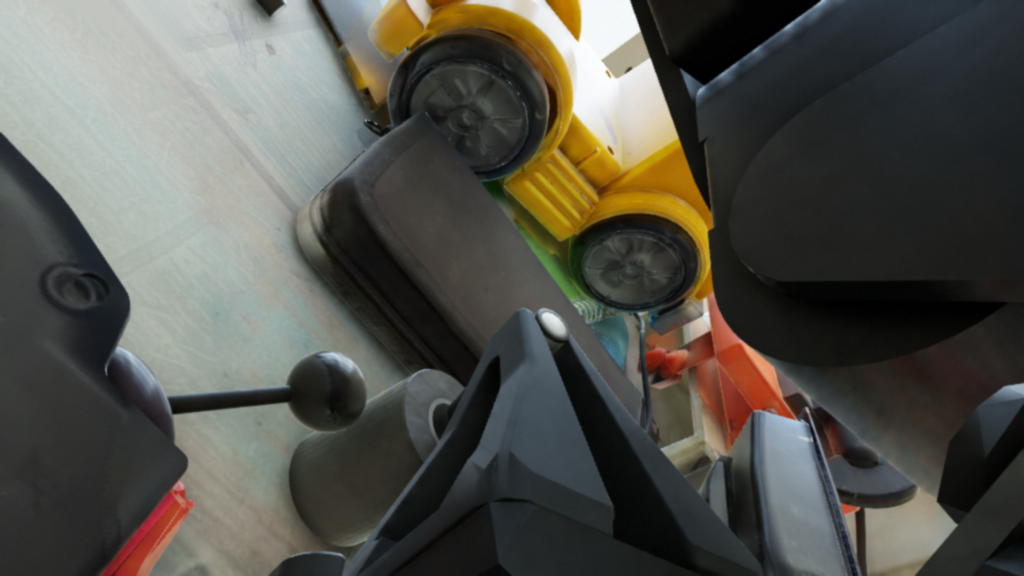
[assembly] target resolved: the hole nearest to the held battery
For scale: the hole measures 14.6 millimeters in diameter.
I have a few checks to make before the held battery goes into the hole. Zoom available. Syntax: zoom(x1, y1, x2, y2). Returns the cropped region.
zoom(420, 380, 530, 490)
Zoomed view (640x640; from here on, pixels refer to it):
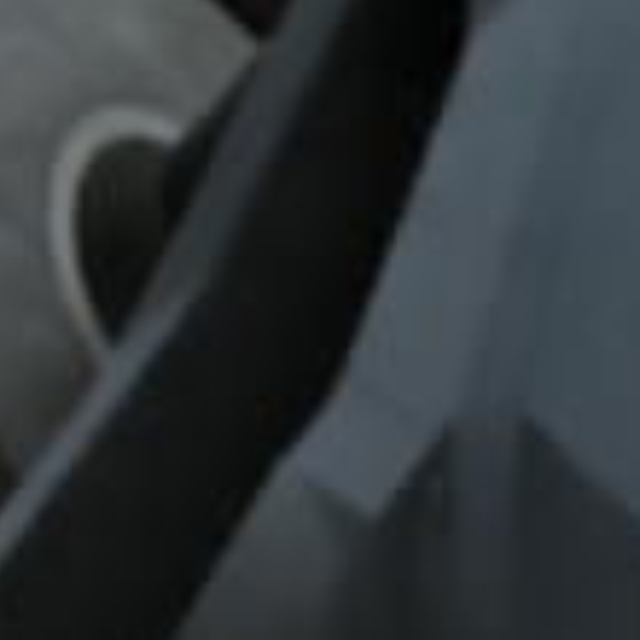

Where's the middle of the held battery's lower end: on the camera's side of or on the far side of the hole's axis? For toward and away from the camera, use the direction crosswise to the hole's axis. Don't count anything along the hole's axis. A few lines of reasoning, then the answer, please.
Leading end at (230, 237), hole at (179, 279)
Gap along the axis ≈ 1.1 mm
Pushed straight in, it lands at (212, 246)
Its miss has a component of 44.4 px away from the camera
Scale that way ≈ 12.04 px/mm
Offset = 44.4 / 12.04 = 3.7 mm
Final answer: Far side

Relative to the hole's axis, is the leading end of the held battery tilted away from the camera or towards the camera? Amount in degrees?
Away, 9 degrees

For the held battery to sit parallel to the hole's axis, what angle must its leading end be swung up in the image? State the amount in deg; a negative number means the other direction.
14
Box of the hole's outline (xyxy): [72, 135, 280, 427]
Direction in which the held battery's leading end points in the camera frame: [-0.57, 0.64, 0.51]
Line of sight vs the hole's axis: 55 degrees
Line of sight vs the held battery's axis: 48 degrees
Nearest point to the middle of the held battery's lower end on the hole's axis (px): (197, 269)
